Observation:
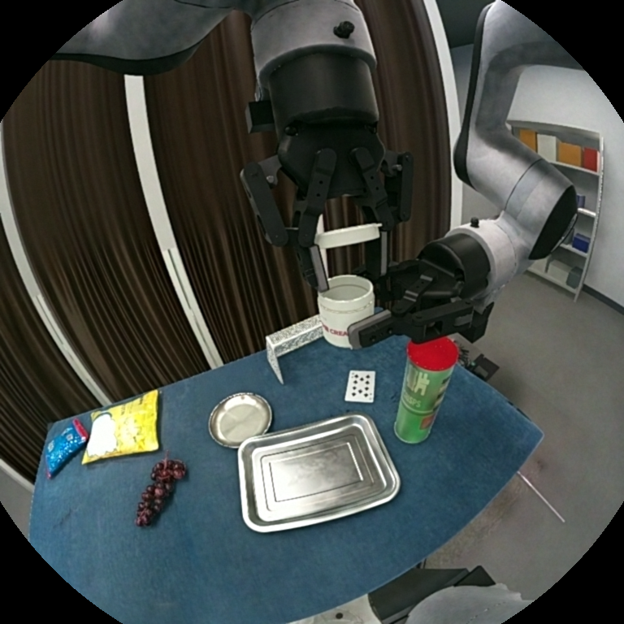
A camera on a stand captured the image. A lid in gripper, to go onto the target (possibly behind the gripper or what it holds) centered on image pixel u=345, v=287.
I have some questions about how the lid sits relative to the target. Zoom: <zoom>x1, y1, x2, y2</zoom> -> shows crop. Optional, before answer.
<zoom>260, 210, 390, 340</zoom>
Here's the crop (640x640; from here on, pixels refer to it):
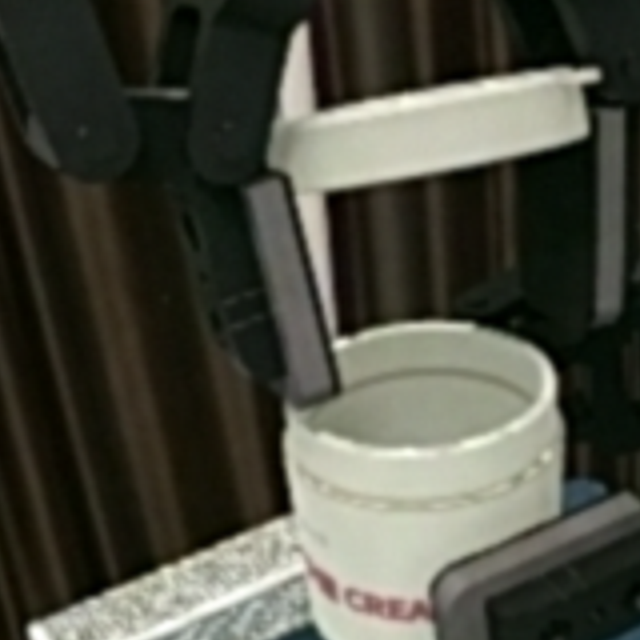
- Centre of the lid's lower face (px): [422, 161]
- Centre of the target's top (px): [419, 381]
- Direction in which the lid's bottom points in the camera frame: [0.22, 0.93, 0.31]
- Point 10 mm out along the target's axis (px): [414, 327]
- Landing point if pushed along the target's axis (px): [440, 363]
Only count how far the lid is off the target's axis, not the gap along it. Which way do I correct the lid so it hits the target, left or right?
left
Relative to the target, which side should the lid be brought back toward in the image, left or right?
Left
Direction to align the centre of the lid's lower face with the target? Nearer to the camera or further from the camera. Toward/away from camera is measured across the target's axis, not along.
Nearer
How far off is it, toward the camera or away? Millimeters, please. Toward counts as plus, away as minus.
-5.7 mm
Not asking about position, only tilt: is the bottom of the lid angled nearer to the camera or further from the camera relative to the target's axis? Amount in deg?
Nearer, 14°
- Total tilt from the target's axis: 15°
